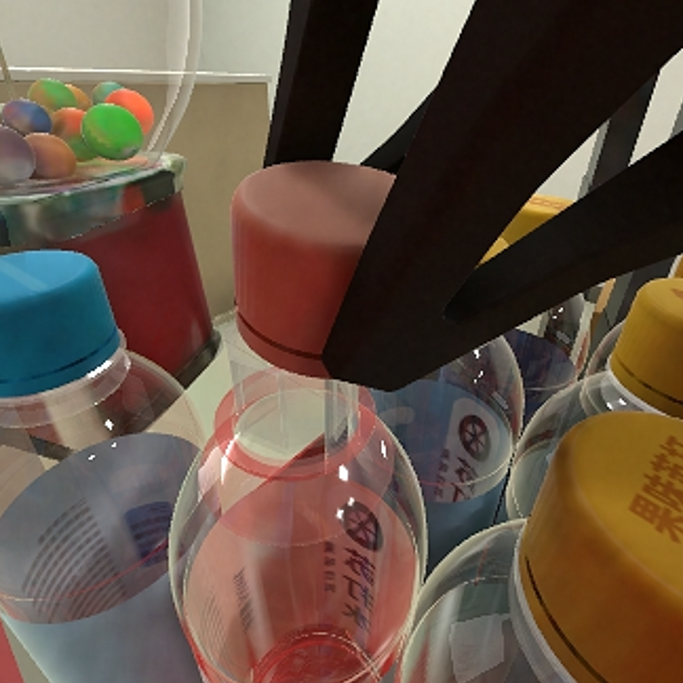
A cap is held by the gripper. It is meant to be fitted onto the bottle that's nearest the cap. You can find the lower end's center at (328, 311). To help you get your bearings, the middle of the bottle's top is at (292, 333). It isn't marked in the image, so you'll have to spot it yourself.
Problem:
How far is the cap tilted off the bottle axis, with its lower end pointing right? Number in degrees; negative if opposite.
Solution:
-4

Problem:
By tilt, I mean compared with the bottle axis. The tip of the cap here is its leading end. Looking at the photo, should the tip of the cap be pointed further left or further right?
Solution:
It should be pointed further right.

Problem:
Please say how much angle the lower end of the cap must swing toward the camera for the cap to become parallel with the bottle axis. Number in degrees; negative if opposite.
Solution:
9

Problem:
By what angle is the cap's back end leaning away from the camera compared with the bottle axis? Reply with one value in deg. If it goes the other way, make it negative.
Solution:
-9

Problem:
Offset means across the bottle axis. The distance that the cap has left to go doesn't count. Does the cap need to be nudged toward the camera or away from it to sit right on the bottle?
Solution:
Away from it

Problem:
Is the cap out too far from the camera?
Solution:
No

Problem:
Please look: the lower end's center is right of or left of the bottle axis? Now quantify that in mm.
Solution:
right, 6 mm

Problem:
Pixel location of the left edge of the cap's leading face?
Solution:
(236, 309)

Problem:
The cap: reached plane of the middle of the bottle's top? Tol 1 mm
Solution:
no

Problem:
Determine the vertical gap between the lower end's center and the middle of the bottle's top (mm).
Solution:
6 mm

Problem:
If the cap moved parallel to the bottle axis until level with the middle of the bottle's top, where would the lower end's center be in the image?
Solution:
(328, 343)

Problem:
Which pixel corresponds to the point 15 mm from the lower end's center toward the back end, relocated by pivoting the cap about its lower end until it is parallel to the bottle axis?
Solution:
(328, 224)

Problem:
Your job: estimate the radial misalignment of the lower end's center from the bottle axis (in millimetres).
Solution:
7 mm
